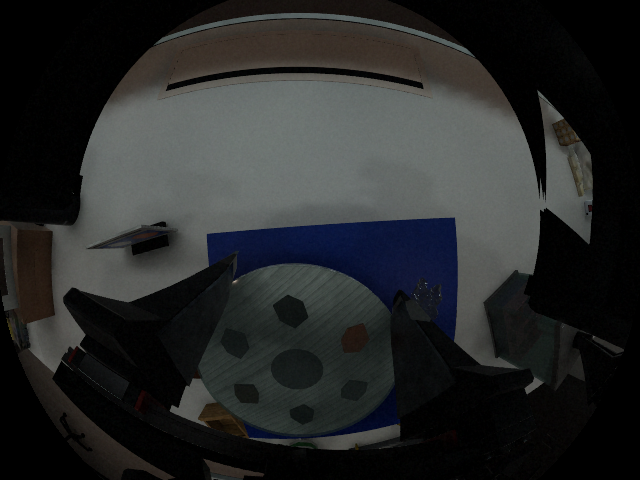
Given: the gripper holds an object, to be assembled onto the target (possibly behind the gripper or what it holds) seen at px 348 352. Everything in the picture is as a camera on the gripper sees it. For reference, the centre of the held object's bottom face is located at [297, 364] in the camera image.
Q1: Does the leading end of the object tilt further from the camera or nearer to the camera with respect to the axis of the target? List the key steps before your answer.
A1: Leading end at [297, 364]
10 mm back along its center line: [296, 374]
If it were straight, that would be at [296, 373]
The difference has a component of 0.7 px further from the camera
At about 1.44 px/mm, that's 0.7 / 1.44 = 0.5 mm
Its rear end leans asin(0.5 / 10) = 3° that way, so its leading end points nearer to the camera
Answer: Nearer
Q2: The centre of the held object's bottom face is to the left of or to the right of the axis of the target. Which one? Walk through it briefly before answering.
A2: Leading end at [297, 364], target at [348, 352]
Gap along the axis ≈ 12.4 mm
Pushed straight on, it lands at [297, 355]
Its miss has a component of 50.5 px to the left
Scale that way ≈ 1.55 px/mm
Offset = 50.5 / 1.55 = 32.6 mm
Answer: Left
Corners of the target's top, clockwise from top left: [205, 233], [455, 216], [441, 409], [248, 437]
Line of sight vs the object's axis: 34°
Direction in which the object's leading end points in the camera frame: [-0.07, -0.04, 1.00]
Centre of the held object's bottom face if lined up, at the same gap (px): [352, 362]
